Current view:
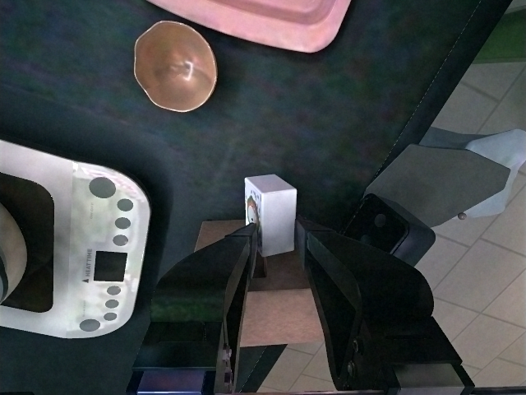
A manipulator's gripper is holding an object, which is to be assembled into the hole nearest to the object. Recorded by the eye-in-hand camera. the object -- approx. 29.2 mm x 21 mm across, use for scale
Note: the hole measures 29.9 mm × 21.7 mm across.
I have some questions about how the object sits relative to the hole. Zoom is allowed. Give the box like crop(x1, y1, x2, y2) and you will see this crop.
crop(170, 130, 350, 310)
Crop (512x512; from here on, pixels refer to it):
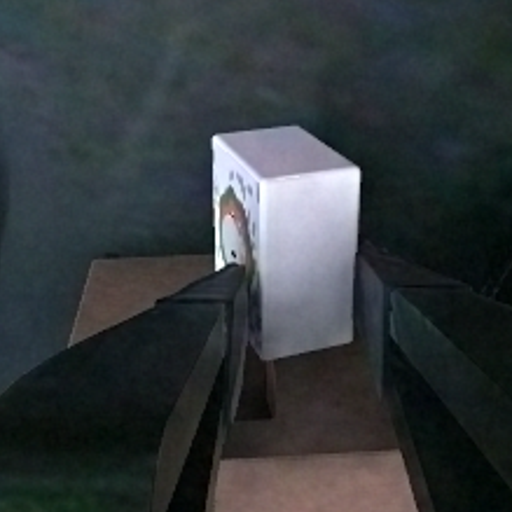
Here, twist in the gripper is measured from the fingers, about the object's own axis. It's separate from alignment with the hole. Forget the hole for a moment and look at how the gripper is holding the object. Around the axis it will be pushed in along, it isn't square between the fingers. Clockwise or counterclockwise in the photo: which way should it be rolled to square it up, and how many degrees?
clockwise, 20.0 degrees
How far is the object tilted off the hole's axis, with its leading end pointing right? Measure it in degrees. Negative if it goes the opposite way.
-0.7
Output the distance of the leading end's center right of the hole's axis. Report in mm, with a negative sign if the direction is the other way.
12.4
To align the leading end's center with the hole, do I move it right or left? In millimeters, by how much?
Left, 12.4 mm
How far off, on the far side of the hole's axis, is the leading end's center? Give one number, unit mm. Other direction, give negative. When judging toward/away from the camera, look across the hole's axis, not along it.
2.3
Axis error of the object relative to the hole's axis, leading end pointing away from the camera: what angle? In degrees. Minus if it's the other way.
-3.0
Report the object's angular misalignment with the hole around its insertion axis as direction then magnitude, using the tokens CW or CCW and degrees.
CCW 17.0
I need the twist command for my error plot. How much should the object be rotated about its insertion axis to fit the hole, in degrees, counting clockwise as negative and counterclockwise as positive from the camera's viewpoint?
-17.0°
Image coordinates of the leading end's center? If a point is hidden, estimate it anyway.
(281, 316)
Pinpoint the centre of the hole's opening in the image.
(223, 372)
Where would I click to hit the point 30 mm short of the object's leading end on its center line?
(281, 181)
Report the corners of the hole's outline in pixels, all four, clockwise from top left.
(174, 334), (269, 329), (280, 418), (167, 424)
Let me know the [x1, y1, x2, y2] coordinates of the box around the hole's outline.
[167, 329, 280, 424]
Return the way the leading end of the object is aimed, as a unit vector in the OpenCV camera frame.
[0.00, 0.93, 0.37]
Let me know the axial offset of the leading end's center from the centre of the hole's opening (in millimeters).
12.1 mm
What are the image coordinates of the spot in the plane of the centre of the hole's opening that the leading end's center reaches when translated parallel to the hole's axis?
(281, 364)
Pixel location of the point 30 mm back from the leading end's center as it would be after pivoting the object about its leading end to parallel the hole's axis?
(280, 184)
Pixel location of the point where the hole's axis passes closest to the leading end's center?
(220, 324)
